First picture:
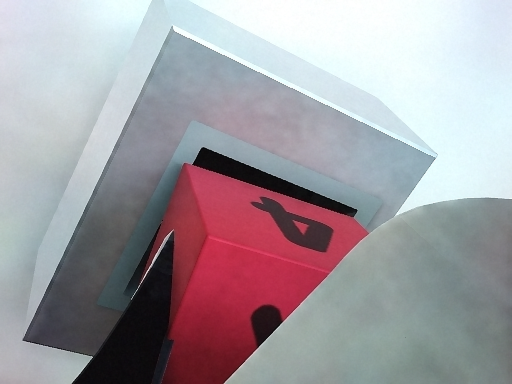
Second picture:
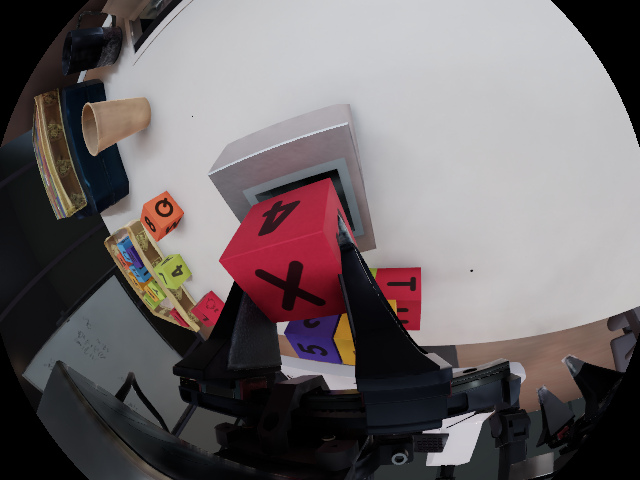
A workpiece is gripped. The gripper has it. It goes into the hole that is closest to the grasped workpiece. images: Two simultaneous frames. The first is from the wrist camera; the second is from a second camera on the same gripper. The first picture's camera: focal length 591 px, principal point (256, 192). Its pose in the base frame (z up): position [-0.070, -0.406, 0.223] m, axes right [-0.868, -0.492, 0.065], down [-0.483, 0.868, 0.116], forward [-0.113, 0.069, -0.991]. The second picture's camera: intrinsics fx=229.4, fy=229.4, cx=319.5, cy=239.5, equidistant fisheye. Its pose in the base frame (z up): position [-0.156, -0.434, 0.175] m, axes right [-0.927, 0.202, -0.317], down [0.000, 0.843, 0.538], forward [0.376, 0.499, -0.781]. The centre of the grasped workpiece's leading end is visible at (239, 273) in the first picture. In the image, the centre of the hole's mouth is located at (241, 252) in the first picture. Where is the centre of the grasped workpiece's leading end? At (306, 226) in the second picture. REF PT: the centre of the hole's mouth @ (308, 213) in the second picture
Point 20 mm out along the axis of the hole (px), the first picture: (255, 296)
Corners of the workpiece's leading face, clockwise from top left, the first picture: (183, 161), (354, 217), (286, 369), (121, 330)
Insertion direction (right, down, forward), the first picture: [-0.21, -0.49, 0.84]
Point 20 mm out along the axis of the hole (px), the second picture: (309, 236)
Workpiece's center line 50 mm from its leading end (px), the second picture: (291, 288)
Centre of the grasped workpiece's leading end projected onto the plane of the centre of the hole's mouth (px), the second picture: (306, 216)
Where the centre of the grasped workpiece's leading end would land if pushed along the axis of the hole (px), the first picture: (233, 253)

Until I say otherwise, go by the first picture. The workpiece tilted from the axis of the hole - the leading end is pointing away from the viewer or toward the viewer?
Away

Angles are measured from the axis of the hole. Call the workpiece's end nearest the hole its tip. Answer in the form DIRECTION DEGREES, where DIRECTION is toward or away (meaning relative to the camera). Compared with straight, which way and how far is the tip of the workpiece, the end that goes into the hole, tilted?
away 12

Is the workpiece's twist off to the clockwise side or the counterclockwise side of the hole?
counterclockwise

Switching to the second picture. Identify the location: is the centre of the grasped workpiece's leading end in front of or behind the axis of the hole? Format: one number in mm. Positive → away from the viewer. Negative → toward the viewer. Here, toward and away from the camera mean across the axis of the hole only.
1.8

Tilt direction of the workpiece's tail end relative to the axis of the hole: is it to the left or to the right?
Left

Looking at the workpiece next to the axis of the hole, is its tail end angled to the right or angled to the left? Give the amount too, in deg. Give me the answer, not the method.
Left, 9 degrees
